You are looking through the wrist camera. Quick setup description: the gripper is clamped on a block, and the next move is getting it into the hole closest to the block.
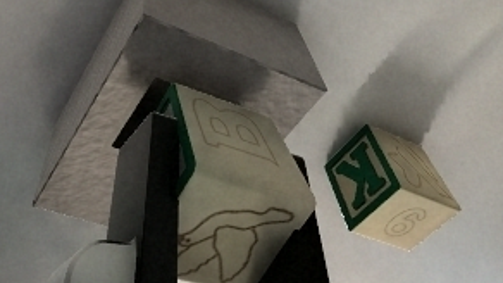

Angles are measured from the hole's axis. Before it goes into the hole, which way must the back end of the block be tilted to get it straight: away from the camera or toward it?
The back end must be tilted 7° away from the camera.

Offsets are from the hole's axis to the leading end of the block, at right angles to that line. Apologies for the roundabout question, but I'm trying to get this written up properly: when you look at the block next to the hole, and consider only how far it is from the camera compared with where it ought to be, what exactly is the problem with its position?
It's too close to the camera

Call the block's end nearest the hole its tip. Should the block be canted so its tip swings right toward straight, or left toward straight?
Right

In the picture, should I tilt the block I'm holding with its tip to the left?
No

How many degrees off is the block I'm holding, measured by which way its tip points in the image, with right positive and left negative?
-8°

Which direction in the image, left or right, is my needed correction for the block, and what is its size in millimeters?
Left, 4.8 mm
